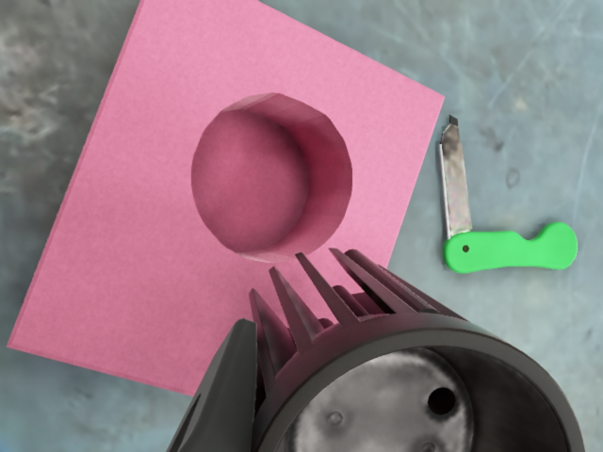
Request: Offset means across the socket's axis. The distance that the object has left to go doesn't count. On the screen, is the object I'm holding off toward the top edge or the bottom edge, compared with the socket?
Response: bottom
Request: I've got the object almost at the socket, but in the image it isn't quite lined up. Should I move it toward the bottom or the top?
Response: top
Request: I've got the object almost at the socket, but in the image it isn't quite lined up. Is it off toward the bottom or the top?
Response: bottom
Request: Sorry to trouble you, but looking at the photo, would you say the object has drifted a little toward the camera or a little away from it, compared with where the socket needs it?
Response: away
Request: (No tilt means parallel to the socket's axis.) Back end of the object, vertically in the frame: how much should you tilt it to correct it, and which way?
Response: 8.9°, up
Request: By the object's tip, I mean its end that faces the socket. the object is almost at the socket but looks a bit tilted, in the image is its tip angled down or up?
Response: its tip is angled up.
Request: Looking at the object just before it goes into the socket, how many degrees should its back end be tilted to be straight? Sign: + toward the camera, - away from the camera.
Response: -10.1°
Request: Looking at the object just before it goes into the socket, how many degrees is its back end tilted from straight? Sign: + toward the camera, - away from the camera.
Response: +10.1°
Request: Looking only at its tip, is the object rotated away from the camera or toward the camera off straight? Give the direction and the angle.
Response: Away from the camera, 10.1°
